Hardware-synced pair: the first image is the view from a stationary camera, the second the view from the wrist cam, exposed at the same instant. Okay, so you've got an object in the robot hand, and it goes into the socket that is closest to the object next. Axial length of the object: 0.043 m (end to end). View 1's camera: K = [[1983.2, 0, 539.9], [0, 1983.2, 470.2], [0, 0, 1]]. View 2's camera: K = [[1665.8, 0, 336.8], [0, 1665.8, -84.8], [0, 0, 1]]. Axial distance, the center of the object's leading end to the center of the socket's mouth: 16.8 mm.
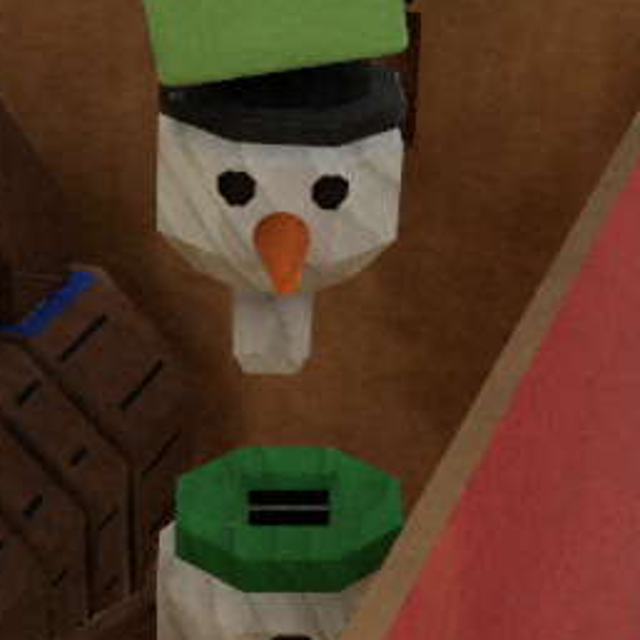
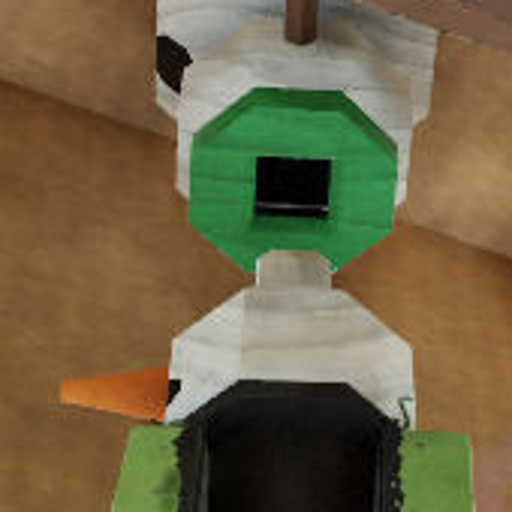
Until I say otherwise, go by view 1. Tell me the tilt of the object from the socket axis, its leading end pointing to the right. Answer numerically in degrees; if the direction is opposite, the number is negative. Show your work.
Leading end at (269, 363)
30 mm back along its center line: (281, 94)
If it were straight, that would be at (273, 94)
The difference has a component of 8.2 px to the right
At about 10.09 px/mm, that's 8.2 / 10.09 = 0.8 mm
Its tail end leans asin(0.8 / 30) = 2° that way, so its leading end points to the left
Answer: -2
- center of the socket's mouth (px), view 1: (289, 499)
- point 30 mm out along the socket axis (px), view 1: (295, 250)
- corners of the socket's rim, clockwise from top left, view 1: (242, 476), (333, 476), (338, 523), (243, 523)
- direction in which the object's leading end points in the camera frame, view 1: [-0.11, 0.87, 0.48]
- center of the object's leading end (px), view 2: (293, 268)
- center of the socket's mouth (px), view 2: (292, 194)
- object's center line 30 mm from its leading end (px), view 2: (288, 478)
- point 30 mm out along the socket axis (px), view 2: (288, 368)
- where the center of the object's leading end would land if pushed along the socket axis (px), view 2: (294, 177)
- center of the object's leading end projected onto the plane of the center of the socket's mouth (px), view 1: (267, 498)
